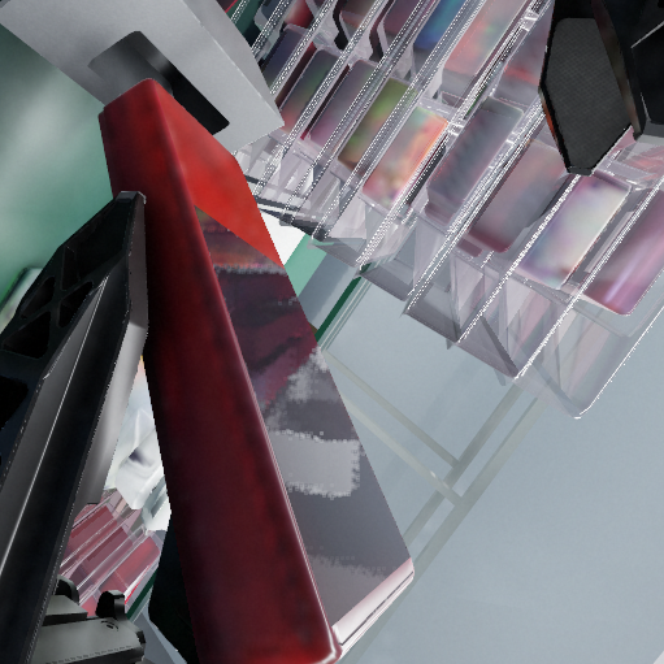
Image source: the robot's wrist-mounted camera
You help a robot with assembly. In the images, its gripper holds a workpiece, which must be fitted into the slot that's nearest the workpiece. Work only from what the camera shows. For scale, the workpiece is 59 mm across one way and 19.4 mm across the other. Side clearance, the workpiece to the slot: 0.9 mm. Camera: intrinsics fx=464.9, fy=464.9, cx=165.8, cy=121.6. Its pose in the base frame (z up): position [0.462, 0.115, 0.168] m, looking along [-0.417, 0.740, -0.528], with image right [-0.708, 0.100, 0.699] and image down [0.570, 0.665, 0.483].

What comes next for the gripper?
Swing the workpiece's rear end 4° left, pivoting on its leading end. Then push it straight in.
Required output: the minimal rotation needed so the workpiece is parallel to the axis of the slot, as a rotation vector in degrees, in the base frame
[0, 4, 0]
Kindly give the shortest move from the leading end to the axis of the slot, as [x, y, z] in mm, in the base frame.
[0.0, -0.3, 0.0]
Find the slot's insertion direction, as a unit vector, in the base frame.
[-0.58, 0.00, -0.81]
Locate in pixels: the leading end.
(174, 135)
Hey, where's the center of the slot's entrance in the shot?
(165, 97)
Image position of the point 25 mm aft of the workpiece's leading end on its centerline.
(194, 196)
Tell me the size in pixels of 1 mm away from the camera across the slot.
2.0
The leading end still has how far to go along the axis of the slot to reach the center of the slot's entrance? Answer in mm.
17.8 mm
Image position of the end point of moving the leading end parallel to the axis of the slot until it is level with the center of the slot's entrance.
(165, 98)
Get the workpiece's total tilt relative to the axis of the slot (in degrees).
4
